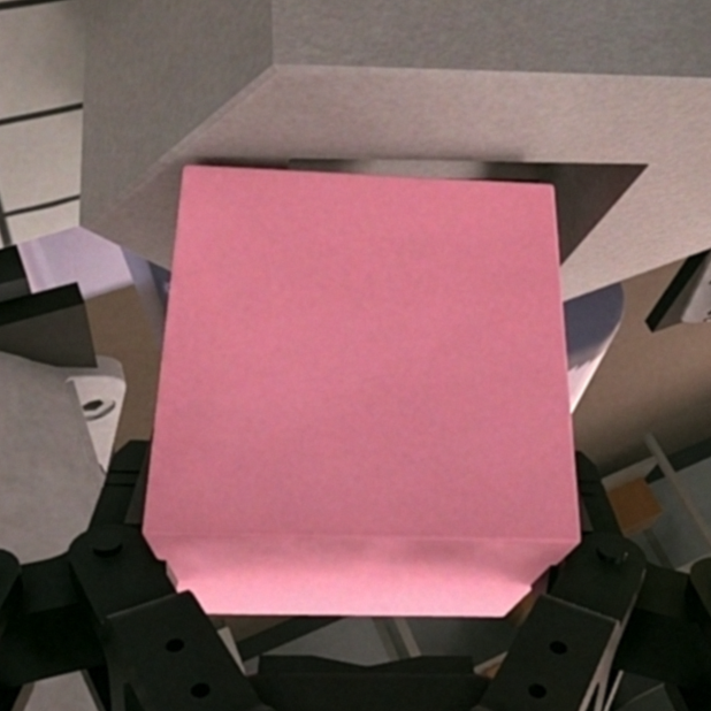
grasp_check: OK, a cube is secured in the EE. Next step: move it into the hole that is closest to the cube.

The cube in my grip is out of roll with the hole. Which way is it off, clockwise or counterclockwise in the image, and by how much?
Counterclockwise, by 3°.
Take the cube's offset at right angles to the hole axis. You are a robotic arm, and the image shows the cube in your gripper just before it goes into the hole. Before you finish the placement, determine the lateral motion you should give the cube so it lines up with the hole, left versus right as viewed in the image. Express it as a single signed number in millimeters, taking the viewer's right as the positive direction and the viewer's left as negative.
+18.2 mm
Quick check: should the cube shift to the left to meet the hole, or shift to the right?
It should shift to the right.
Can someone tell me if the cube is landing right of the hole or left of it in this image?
It's landing left of it.
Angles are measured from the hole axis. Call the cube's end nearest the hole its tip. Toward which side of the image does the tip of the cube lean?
Right
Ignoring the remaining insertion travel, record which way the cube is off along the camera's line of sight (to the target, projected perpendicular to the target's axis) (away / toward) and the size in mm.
Toward, 8.4 mm
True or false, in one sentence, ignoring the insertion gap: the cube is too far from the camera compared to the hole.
False, it is not too far from the camera.
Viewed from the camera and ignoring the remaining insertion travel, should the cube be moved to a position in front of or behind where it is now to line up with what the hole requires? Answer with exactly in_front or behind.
behind
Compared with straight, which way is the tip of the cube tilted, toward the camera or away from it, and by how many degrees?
Away from the camera, 10°
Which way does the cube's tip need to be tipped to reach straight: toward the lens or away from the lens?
Toward the lens, by 10°.
